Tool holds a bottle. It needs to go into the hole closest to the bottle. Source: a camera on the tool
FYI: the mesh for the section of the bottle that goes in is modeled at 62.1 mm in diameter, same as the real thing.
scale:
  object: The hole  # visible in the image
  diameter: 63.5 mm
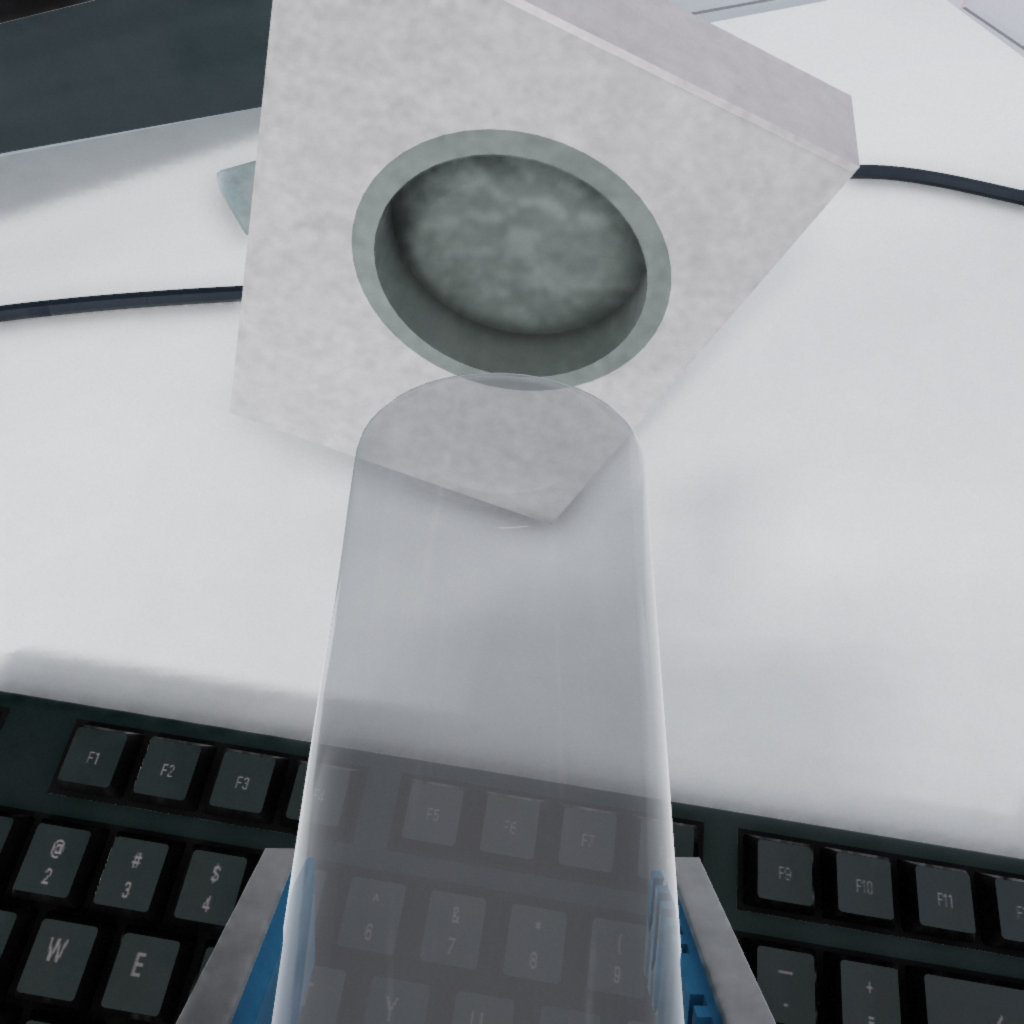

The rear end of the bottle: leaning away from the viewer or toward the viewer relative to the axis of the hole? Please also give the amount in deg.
2° away
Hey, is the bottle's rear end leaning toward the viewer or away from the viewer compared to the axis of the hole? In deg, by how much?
2° away
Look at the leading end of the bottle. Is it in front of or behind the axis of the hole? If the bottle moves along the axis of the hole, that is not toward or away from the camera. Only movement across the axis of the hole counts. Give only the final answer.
behind
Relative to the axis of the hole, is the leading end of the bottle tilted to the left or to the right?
left
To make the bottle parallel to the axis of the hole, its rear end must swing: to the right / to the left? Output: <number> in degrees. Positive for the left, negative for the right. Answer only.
8
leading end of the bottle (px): (501, 451)
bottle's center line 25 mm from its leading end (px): (497, 553)
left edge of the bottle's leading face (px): (369, 437)
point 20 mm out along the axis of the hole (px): (493, 342)
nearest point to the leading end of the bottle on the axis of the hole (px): (477, 406)
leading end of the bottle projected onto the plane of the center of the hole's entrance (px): (528, 328)
